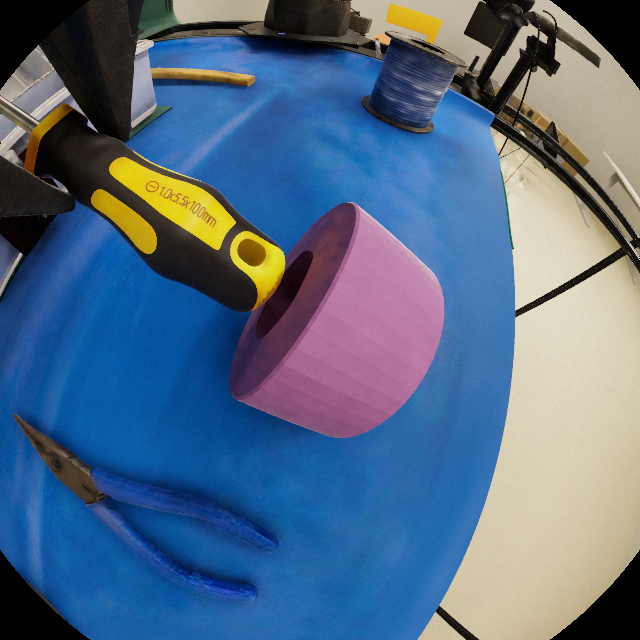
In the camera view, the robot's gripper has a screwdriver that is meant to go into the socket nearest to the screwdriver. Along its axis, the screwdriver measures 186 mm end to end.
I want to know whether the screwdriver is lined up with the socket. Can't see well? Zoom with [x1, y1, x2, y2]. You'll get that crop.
[90, 100, 420, 430]
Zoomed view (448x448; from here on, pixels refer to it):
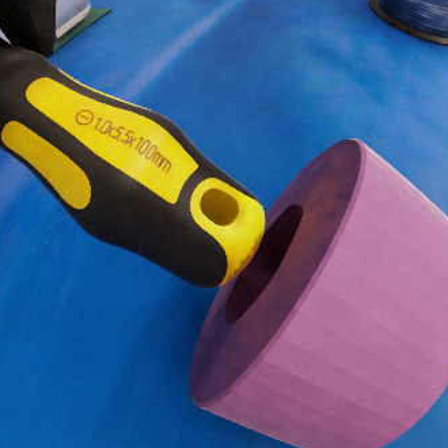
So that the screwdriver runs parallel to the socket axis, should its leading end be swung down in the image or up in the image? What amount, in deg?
Up, 3°
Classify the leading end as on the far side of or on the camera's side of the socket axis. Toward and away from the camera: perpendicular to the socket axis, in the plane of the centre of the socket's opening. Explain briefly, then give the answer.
Leading end at (246, 255), socket at (260, 261)
Gap along the axis ≈ 2.5 mm
Pushed straight in, it lands at (256, 261)
Its miss has a component of 3.8 px away from the camera
Scale that way ≈ 0.94 px/mm
Offset = 3.8 / 0.94 = 4.0 mm
Answer: Far side
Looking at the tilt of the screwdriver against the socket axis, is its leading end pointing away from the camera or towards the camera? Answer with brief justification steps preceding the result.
If it were straight, the screwdriver would be seen about 80° from end-on
It's seen about 70° from end-on
Its back end leans 80 - 70 = 10° towards the camera, so its leading end points away from the camera
Answer: Away
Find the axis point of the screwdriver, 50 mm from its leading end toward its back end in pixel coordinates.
(58, 127)
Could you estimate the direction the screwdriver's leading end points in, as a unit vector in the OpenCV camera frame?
[0.70, 0.48, 0.53]
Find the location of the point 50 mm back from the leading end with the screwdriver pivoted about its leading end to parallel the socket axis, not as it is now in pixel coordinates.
(62, 143)
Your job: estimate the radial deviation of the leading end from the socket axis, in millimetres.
4.1 mm
